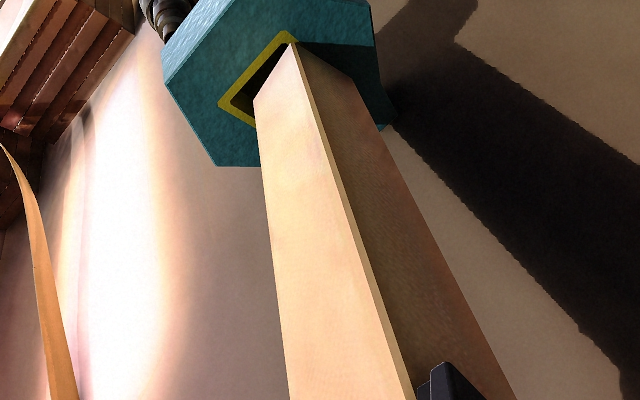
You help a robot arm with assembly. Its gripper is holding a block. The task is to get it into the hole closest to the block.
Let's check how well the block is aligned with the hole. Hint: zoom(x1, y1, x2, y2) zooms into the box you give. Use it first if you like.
zoom(100, 0, 440, 340)
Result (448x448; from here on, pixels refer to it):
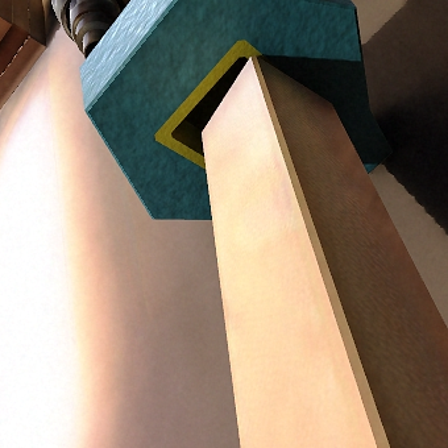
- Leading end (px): [266, 119]
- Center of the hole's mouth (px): [244, 124]
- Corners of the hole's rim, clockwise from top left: [241, 54], [316, 114], [246, 182], [168, 135]
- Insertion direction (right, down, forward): [-0.29, -0.72, 0.63]
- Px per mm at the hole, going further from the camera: 2.3
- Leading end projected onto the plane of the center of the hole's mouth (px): [264, 113]
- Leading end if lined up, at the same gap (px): [247, 130]
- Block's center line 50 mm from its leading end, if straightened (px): [312, 216]

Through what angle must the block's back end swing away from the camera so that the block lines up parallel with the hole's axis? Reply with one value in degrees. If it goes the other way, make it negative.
10

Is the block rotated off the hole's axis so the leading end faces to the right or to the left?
Right

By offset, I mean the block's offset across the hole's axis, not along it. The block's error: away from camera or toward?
Toward the camera.

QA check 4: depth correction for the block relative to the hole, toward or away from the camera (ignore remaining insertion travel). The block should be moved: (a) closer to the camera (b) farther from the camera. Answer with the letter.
b

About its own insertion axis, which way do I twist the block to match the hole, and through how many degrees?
Clockwise, through 9 degrees.

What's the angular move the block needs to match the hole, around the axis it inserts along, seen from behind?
9 degrees clockwise
